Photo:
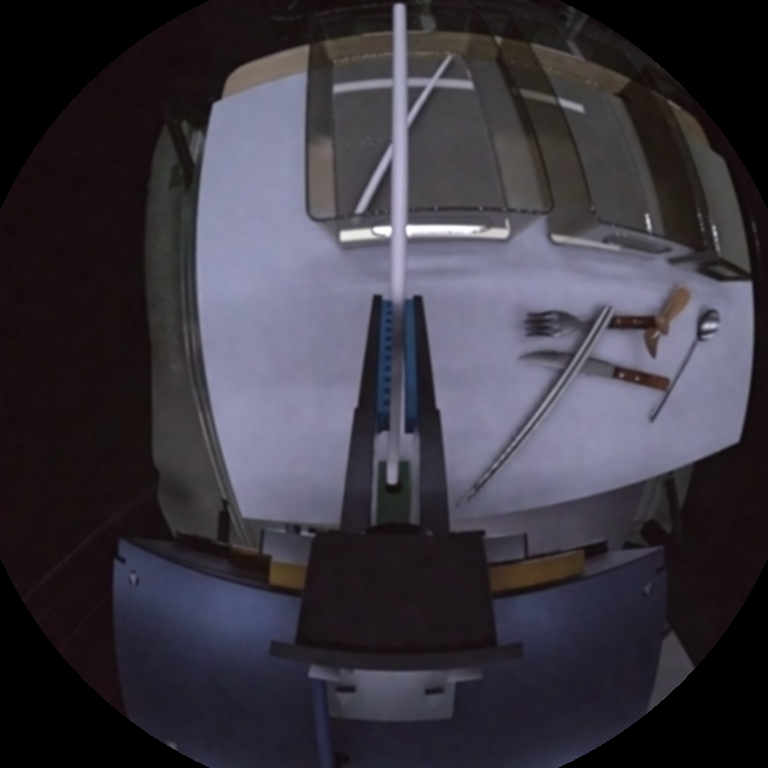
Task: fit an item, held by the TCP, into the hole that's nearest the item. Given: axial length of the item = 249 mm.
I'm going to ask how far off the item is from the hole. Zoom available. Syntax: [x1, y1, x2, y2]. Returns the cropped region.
[350, 430, 450, 530]
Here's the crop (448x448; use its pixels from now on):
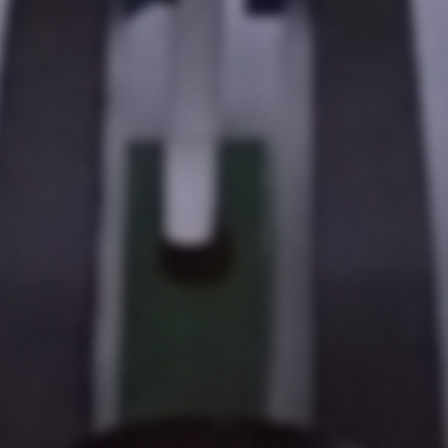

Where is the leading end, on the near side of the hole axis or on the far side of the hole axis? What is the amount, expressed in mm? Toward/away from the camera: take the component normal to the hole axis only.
near side, 5 mm

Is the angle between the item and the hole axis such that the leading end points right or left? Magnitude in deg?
left, 4°

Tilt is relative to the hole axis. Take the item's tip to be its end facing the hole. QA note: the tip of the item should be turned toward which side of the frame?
Right

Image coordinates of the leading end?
(188, 226)

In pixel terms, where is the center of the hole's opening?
(196, 253)

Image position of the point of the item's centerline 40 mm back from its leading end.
(194, 57)

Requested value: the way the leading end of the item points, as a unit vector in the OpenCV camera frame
[0.00, 0.79, 0.62]

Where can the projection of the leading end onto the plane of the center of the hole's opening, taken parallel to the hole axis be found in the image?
(194, 279)

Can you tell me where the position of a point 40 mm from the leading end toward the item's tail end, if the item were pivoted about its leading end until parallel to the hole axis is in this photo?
(170, 48)
